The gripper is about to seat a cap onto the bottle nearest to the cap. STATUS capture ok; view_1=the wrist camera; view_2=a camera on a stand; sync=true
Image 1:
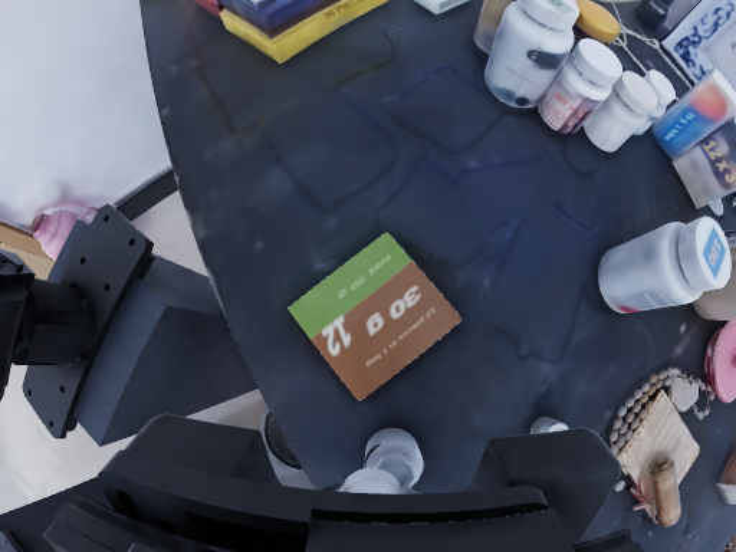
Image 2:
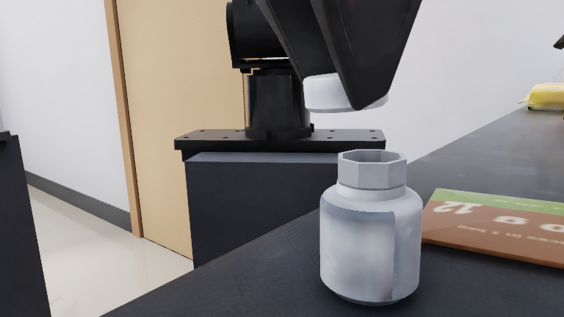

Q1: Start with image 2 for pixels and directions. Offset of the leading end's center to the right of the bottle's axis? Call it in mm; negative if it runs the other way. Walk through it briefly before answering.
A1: Leading end at (346, 107), bottle at (371, 155)
Gap along the axis ≈ 14.3 mm
Pushed straight on, it lands at (346, 149)
Its miss has a component of 24.9 px to the left
Scale that way ≈ 3.12 px/mm
Offset = 24.9 / 3.12 = 8.0 mm
Answer: -8.0
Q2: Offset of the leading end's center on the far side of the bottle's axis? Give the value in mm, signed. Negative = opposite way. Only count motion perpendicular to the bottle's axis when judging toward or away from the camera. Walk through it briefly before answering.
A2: Image 2: leading end at (346, 107), bottle at (371, 155)
Image 1: leading end at (371, 491), bottle at (395, 476)
Let g be the gap along the axis, d the offset away from image 2's camera, and s the offset to the right in image 2
s ≈ -8.0 mm
In image 2 it looks 15.9 mm out along the axis: 0.98 g + 0.22 d + 0.01 s = 15.9
In image 1 it looks -12.0 mm across the axis (right is positive): -0.74 d + 0.67 s = -12.0
Solving: g = 14.3 mm, d = 9.0 mm
Answer: 9.0
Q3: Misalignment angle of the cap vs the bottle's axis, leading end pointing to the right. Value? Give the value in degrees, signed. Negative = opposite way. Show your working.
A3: Leading end at (346, 107)
10 mm back along its center line: (344, 76)
If it were straight, that would be at (346, 76)
The difference has a component of 2.3 px to the left
At about 3.11 px/mm, that's 2.3 / 3.11 = 0.7 mm
Its rear end leans asin(0.7 / 10) = 4° that way, so its leading end points to the right
Answer: 4
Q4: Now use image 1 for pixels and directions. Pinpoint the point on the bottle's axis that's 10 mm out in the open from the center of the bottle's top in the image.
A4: (396, 484)
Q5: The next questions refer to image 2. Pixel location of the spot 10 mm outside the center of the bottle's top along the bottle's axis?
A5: (371, 124)
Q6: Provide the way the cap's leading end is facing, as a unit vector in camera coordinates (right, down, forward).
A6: [0.11, 0.97, 0.23]
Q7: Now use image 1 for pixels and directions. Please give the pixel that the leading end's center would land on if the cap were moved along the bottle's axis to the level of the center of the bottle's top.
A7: (371, 480)
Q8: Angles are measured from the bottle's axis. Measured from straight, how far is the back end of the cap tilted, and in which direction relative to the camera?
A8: 4°, away from the camera
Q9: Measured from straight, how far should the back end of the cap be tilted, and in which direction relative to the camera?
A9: 4°, toward the camera
